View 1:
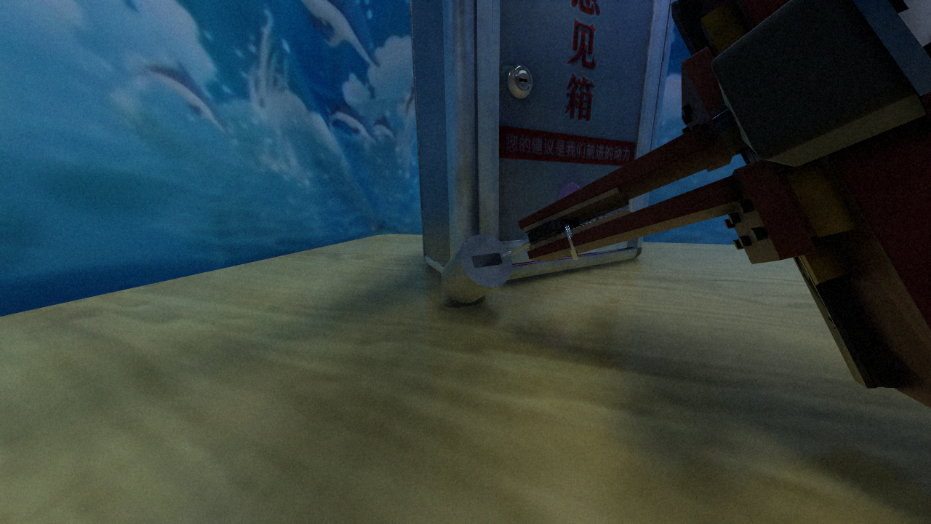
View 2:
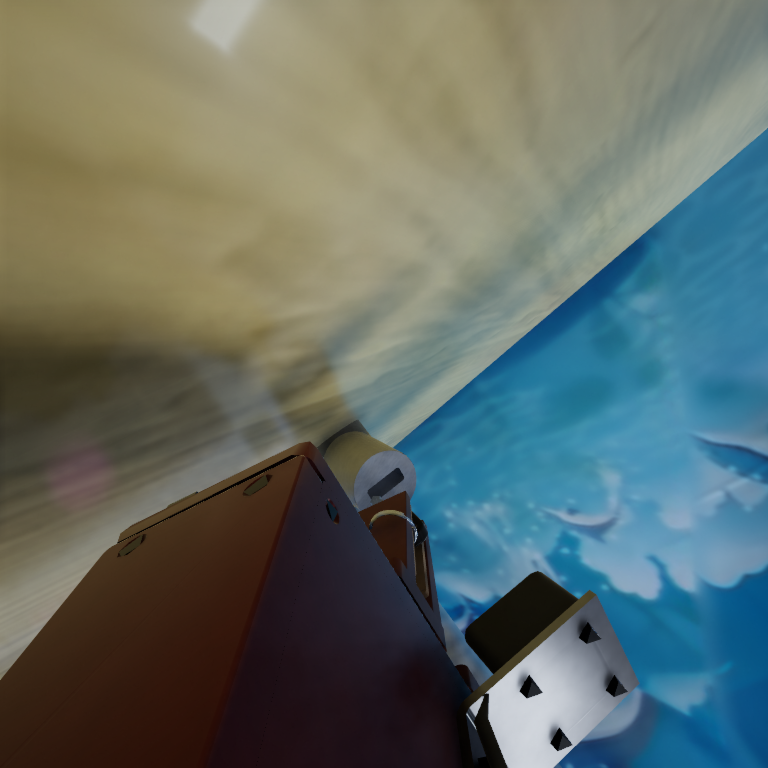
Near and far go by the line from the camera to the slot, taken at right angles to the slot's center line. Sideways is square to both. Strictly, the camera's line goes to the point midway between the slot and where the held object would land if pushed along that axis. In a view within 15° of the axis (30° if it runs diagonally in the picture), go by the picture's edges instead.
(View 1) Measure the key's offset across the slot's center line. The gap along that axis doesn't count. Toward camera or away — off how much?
6.9 mm away from the camera.
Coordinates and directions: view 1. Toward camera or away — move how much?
6.9 mm toward the camera.
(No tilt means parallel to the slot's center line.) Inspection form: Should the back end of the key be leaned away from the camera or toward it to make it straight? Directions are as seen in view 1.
The back end should be leaned 9° toward the camera.
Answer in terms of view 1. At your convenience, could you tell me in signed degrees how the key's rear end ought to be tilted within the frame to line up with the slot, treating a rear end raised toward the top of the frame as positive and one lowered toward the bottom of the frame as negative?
+9°
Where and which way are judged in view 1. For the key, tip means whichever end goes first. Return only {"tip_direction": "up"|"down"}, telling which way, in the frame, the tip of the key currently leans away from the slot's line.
{"tip_direction": "up"}
